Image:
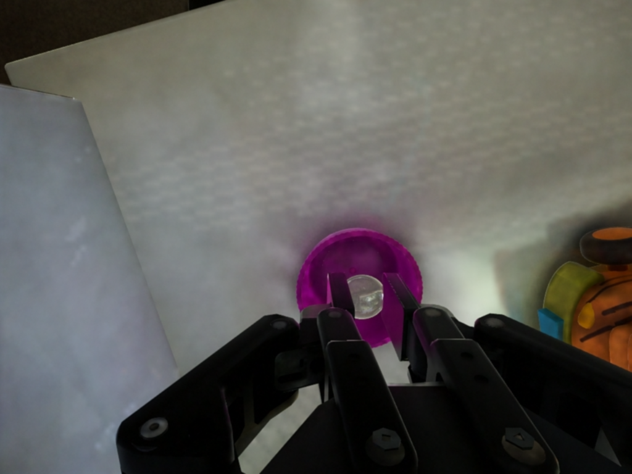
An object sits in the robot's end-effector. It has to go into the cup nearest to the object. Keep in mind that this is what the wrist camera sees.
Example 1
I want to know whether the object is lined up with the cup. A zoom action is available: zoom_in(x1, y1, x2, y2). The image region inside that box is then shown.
zoom_in(240, 160, 480, 400)
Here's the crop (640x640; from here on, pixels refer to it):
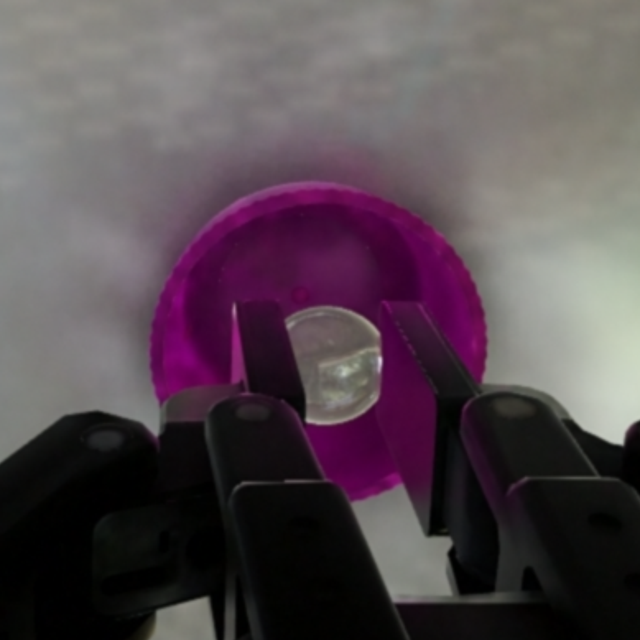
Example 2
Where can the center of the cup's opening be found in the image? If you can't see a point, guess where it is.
(319, 355)
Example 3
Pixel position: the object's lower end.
(323, 359)
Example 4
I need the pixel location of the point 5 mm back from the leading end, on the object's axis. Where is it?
(327, 372)
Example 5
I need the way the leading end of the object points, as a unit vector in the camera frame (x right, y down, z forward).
[-0.04, -0.28, 0.96]
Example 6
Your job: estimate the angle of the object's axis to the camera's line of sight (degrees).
27
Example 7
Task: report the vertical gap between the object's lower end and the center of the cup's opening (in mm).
3.0
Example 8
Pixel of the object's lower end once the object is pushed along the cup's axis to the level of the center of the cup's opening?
(320, 352)
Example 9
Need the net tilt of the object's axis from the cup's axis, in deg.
3
